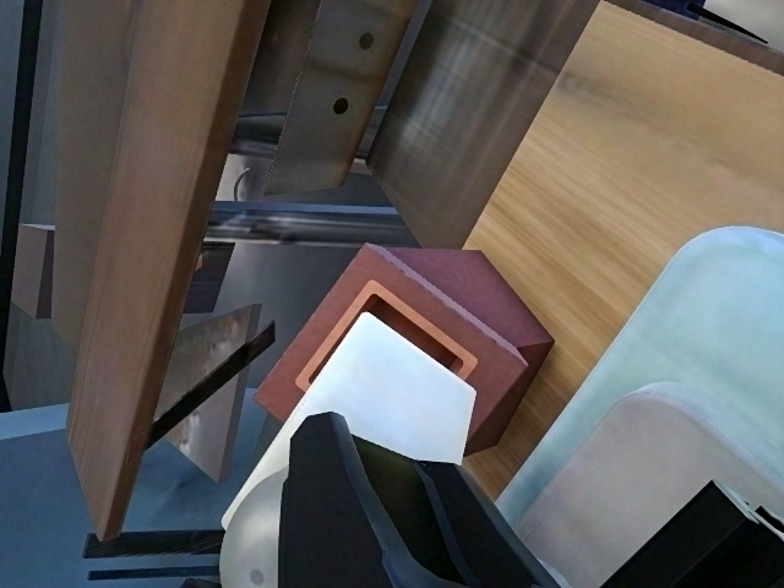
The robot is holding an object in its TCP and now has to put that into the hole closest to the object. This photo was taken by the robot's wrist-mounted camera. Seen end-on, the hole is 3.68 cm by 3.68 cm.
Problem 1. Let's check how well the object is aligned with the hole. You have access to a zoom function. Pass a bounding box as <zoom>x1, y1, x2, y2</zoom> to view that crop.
<zoom>210, 230, 510, 530</zoom>
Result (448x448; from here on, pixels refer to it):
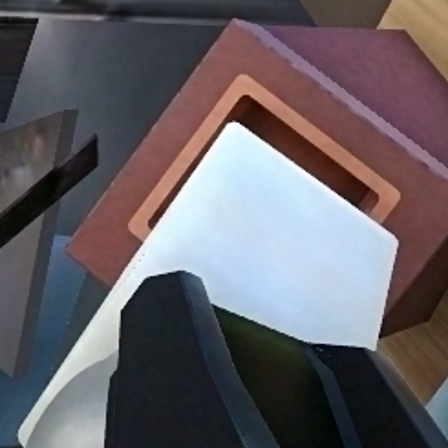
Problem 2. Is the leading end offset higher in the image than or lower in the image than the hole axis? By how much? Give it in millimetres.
lower, 1.8 mm
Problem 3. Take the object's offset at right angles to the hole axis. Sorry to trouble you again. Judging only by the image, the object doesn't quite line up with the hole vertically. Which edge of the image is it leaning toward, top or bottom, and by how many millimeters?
Bottom, 1.8 mm
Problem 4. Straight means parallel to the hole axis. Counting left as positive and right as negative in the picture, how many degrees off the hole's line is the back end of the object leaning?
1.5°
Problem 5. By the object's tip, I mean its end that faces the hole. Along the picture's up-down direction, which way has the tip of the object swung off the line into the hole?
Upward
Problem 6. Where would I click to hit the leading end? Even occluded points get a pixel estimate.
(259, 254)
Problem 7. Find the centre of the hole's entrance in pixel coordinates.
(261, 211)
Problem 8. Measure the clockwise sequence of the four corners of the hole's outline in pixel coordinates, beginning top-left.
(244, 91), (382, 197), (278, 330), (144, 225)
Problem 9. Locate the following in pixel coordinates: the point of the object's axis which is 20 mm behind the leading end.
(239, 299)
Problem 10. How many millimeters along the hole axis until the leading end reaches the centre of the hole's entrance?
Hard to tell from nearly end-on: about 23 to 42 mm. A look from the side would help.
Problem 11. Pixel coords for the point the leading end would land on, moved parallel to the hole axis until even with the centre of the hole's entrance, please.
(278, 220)
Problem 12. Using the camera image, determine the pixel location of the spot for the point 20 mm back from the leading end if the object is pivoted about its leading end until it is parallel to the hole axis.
(242, 284)
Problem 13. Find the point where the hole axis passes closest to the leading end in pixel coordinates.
(238, 243)
